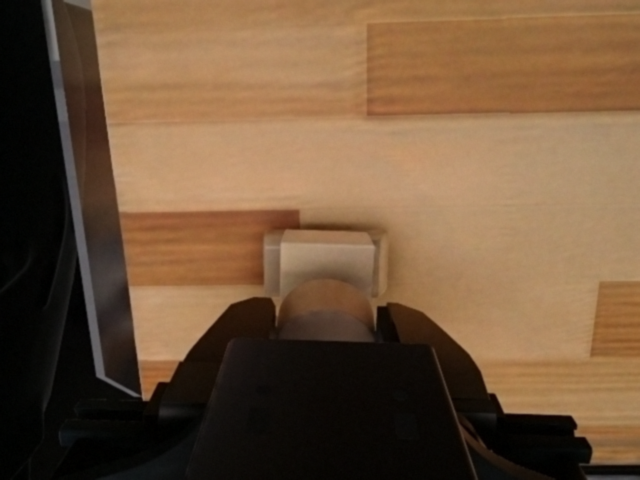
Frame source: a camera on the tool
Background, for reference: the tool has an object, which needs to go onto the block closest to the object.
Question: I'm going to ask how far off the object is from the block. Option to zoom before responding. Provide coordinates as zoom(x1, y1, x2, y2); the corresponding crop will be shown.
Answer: zoom(260, 180, 470, 390)
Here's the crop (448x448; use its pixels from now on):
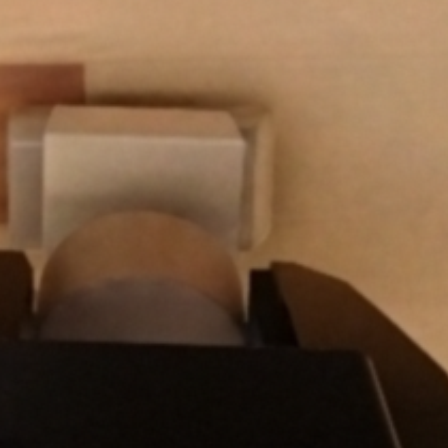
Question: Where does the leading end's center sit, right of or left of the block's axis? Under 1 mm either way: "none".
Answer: none
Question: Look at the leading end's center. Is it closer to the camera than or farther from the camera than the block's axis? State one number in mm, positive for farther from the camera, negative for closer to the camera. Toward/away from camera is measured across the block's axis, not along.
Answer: 2
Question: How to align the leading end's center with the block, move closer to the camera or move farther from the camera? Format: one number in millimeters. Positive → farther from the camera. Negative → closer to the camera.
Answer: -2
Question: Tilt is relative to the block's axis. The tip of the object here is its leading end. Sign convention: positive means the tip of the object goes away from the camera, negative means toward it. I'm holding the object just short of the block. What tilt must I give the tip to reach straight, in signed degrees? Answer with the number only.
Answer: 12
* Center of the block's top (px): (140, 231)
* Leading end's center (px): (140, 295)
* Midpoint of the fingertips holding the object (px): (139, 326)
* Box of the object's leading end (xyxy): [39, 209, 241, 373]
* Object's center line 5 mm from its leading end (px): (140, 318)
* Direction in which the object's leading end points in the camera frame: [0.02, -0.47, 0.88]
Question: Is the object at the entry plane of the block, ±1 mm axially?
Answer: No
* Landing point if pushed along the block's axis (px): (143, 245)
